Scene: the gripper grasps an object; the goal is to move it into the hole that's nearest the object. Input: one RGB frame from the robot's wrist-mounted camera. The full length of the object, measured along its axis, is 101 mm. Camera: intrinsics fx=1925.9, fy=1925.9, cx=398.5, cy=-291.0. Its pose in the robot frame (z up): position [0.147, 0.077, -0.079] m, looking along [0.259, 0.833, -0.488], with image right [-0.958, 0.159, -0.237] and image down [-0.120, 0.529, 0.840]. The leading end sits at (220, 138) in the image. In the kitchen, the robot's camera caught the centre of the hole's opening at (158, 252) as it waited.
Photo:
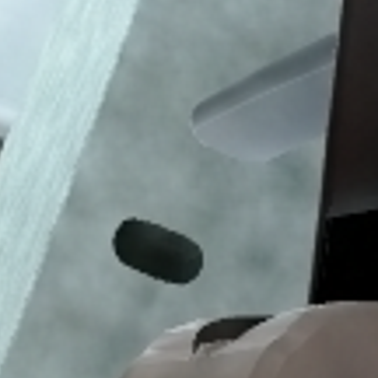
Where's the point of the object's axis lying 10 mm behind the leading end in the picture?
(288, 103)
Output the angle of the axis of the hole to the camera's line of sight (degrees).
19
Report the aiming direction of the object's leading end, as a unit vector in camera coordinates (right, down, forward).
[-0.53, 0.40, 0.74]
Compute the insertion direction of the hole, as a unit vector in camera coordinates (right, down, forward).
[-0.41, 0.37, 0.84]
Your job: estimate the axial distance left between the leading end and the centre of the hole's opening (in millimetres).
22.4
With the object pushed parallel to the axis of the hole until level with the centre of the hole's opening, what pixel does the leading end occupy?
(130, 188)
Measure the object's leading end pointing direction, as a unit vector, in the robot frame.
[0.66, 0.75, 0.10]
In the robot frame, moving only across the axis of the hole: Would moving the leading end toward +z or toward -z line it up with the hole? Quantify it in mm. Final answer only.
4.1 mm +z
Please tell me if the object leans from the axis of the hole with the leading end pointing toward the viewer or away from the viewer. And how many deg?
9 degrees toward
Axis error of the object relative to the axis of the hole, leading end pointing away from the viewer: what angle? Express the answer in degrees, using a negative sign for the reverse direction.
-9
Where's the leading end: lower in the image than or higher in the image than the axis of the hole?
Higher
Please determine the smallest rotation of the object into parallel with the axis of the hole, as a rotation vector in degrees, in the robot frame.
[-5, 3, 7]
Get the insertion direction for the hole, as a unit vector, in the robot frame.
[0.56, 0.83, 0.00]
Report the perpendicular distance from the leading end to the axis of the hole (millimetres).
5.6
